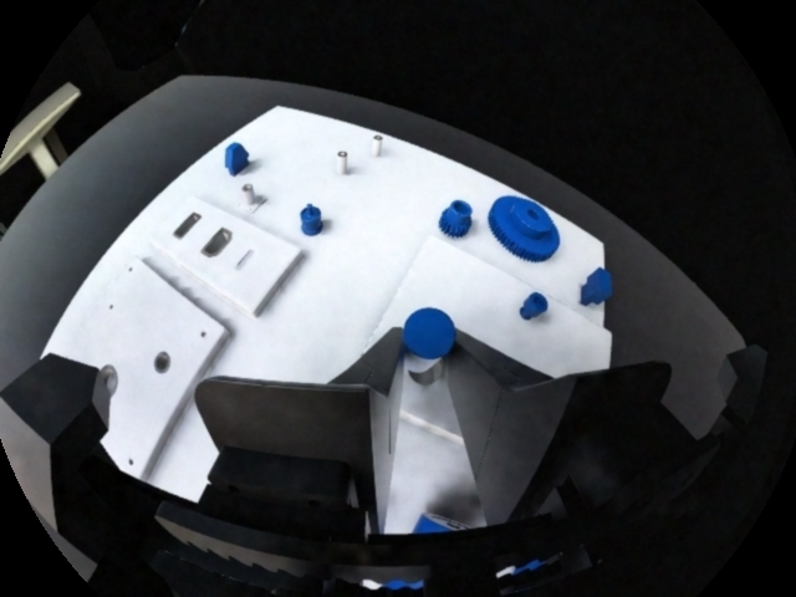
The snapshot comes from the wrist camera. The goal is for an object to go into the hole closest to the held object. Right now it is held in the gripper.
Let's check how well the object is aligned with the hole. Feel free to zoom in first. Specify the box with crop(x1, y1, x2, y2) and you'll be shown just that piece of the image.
crop(350, 290, 480, 420)
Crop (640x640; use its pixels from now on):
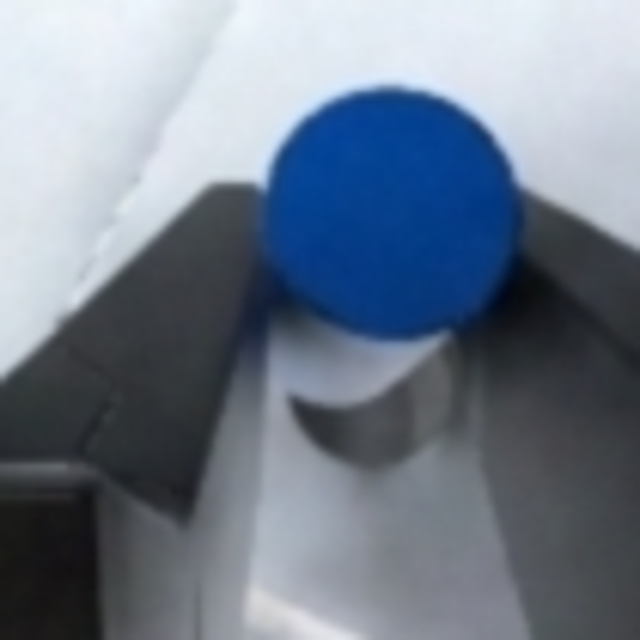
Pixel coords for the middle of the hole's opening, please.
[370, 385]
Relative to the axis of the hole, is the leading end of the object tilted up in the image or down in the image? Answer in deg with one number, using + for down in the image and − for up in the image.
-9
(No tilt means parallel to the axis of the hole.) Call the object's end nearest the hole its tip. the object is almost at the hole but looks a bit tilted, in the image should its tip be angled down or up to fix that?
its tip should be angled down.
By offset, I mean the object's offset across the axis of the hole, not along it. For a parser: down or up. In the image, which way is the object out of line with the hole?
up
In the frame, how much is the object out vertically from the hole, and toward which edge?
3.5 mm, toward the top edge
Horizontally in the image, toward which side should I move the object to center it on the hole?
The right.
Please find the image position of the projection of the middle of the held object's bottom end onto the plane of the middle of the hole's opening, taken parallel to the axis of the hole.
[314, 349]
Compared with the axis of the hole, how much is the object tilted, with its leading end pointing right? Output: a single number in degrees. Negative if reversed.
8
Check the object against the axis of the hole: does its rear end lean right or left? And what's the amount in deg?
left, 8°
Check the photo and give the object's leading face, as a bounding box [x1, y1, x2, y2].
[249, 239, 418, 406]
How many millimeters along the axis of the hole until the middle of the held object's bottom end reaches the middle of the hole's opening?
10.1 mm
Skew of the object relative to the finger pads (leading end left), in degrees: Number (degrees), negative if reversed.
-1
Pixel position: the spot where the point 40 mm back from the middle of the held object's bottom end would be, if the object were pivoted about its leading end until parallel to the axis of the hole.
[452, 158]
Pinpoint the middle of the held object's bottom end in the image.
[334, 322]
